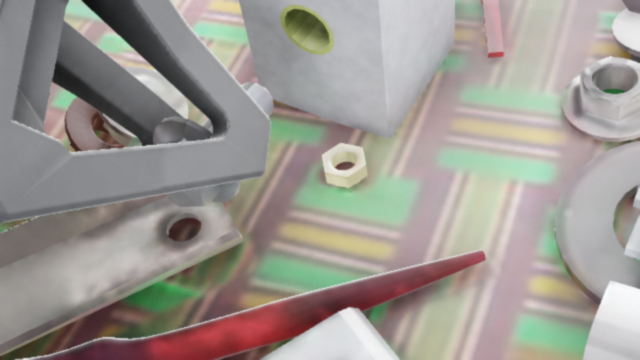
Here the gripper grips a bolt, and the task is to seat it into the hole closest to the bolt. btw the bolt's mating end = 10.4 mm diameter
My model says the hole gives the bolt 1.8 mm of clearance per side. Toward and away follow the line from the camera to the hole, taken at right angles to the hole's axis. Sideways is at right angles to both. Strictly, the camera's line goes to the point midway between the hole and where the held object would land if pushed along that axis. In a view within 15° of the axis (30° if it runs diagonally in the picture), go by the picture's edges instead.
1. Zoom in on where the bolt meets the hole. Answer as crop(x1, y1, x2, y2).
crop(170, 0, 350, 180)
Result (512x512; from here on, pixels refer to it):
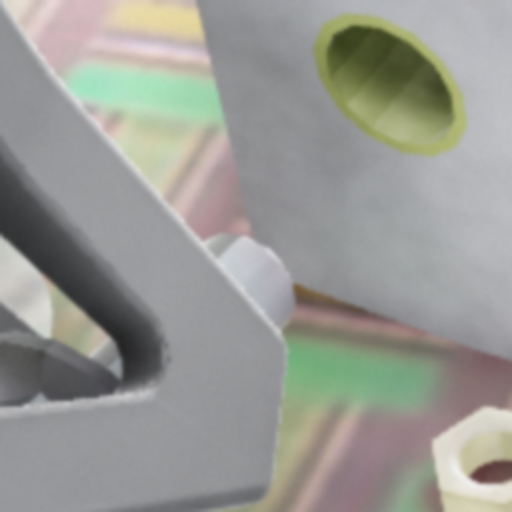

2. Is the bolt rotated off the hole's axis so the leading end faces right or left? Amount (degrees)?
Right, 4 degrees

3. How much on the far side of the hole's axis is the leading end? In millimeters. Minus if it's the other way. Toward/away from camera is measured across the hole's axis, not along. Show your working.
Leading end at (255,273), hole at (389,86)
Gap along the axis ≈ 21.2 mm
Pushed straight in, it lands at (376,127)
Its miss has a component of 39.7 px away from the camera
Scale that way ≈ 6.34 px/mm
Offset = 39.7 / 6.34 = 6.3 mm
Final answer: 6.3

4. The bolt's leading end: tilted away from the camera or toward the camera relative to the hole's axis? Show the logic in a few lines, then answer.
Leading end at (255,273)
10 mm back along its center line: (192,337)
If it were straight, that would be at (193,347)
The difference has a component of 5.9 px toward the camera
At about 5.48 px/mm, that's 5.9 / 5.48 = 1.1 mm
Its tail end leans asin(1.1 / 10) = 6° that way, so its leading end points away from the camera
Final answer: Away
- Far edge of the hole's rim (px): (361,120)
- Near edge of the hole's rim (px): (419,50)
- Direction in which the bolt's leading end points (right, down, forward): [0.51, -0.63, 0.59]
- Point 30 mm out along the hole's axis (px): (210,300)
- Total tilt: 7 degrees
